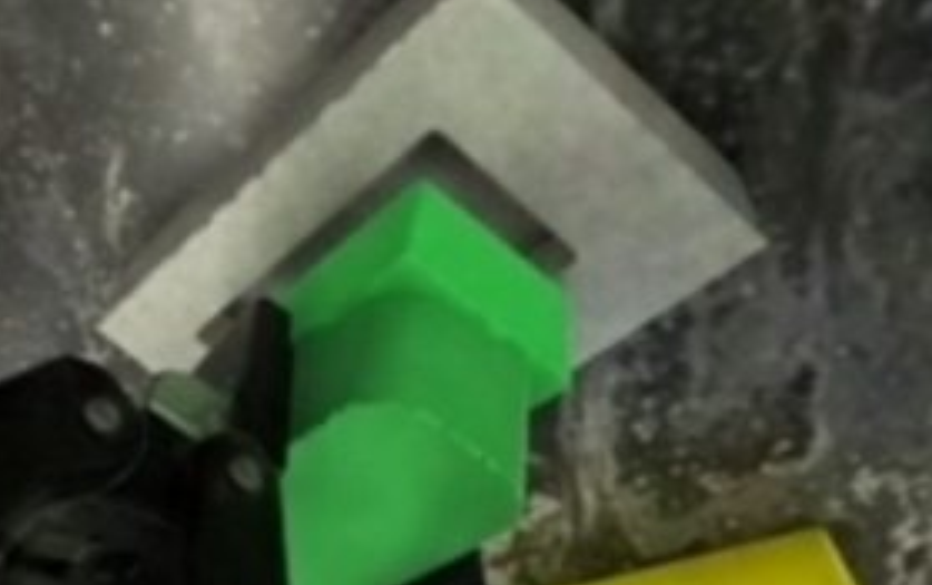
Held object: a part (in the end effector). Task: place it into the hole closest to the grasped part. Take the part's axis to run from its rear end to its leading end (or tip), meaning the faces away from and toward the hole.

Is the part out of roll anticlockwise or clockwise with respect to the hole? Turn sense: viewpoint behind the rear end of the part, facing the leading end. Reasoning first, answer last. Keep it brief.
Across its leading end, its midline runs from (296, 280) to (435, 387)
Matched to the hole, that would run from (298, 278) to (433, 388)
So it's rolled about 2° anticlockwise
Answer: Anticlockwise

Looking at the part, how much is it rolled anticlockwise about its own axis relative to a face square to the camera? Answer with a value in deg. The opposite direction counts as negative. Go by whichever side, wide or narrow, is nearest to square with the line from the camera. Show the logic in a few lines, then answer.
Across its leading end, its midline runs from (296, 280) to (435, 387)
Square to the camera, that would run from (278, 310) to (457, 359)
So it's rolled about 30° clockwise
Answer: -30

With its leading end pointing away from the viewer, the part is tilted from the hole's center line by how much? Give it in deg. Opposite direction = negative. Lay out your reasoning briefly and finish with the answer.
Leading end at (366, 334)
30 mm back along its center line: (331, 482)
If it were straight, that would be at (343, 472)
The difference has a component of 13.6 px away from the viewer
At about 4.97 px/mm, that's 13.6 / 4.97 = 2.7 mm
Its rear end leans asin(2.7 / 30) = 5° that way, so its leading end points toward the viewer
Answer: -5

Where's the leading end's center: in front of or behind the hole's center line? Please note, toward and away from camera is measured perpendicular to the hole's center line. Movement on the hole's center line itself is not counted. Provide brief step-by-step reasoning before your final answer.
Leading end at (366, 334), hole at (373, 299)
Gap along the axis ≈ 12.5 mm
Pushed straight in, it lands at (374, 289)
Its miss has a component of 9.8 px toward the viewer
Scale that way ≈ 4.41 px/mm
Offset = 9.8 / 4.41 = 2.2 mm
Answer: In front

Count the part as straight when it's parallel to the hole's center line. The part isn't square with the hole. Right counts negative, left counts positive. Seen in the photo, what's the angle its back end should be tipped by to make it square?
-3°

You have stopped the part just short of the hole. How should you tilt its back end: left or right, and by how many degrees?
Right, 3°

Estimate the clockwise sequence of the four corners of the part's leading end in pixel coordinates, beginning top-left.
(194, 365), (421, 174), (573, 297), (323, 459)

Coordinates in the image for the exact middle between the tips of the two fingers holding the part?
(327, 404)

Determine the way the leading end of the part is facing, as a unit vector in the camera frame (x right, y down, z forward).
[0.24, -0.51, 0.83]

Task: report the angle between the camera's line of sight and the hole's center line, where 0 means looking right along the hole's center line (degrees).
38

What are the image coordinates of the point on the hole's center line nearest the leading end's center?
(365, 344)
